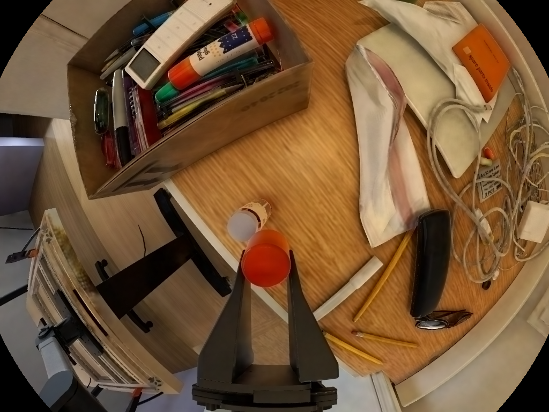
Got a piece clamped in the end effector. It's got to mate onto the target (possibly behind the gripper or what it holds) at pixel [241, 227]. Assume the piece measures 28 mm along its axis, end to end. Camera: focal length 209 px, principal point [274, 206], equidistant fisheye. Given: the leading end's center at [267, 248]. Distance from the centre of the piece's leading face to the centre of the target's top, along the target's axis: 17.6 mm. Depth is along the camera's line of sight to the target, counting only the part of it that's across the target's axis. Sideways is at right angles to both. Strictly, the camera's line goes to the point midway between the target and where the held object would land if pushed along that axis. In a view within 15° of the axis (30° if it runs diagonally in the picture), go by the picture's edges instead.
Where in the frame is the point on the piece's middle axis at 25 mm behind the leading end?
[266, 265]

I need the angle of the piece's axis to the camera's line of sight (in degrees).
21°

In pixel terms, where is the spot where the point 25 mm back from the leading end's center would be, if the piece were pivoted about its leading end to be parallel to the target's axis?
[262, 265]

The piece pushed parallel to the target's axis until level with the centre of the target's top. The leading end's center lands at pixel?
[270, 240]

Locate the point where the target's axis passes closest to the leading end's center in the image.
[234, 234]

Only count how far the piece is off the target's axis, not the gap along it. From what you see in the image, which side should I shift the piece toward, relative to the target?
The left

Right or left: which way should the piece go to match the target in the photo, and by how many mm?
Left, 23 mm
